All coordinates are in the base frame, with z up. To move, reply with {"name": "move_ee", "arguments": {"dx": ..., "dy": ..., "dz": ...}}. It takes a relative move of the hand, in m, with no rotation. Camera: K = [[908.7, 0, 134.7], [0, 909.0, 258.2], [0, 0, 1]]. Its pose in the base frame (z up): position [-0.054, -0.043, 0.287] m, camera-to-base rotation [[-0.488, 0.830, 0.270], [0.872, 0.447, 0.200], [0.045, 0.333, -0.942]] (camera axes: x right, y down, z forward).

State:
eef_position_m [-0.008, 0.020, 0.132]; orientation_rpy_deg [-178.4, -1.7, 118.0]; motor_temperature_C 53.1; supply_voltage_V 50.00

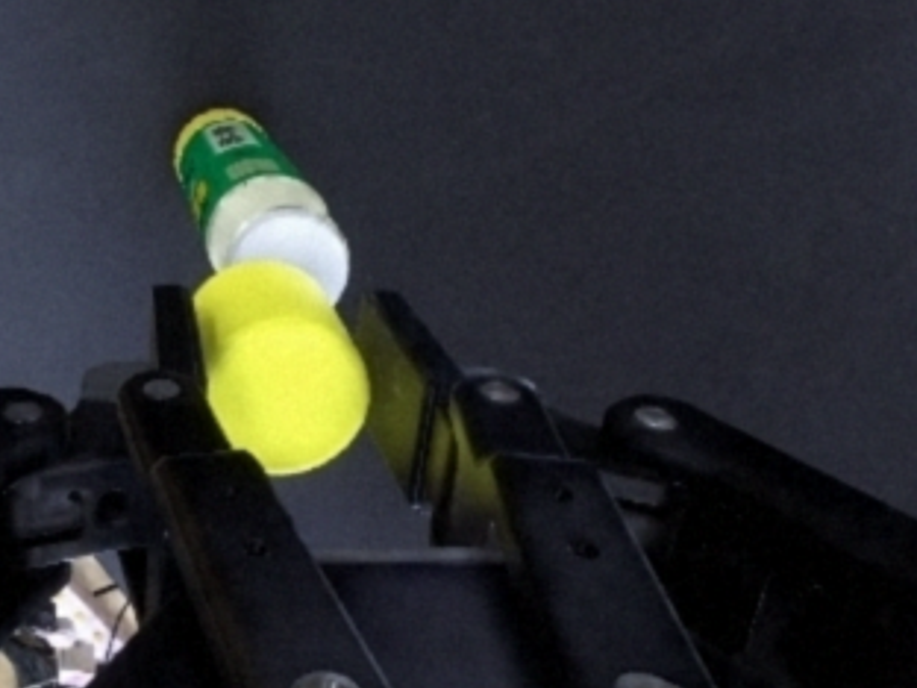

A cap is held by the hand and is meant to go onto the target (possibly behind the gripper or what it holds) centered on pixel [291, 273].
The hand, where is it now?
[-0.008, 0.020, 0.132]
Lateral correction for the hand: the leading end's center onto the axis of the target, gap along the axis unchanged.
{"name": "move_ee", "arguments": {"dx": -0.012, "dy": 0.003, "dz": 0.000}}
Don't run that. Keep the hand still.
{"name": "move_ee", "arguments": {"dx": 0.000, "dy": 0.000, "dz": 0.000}}
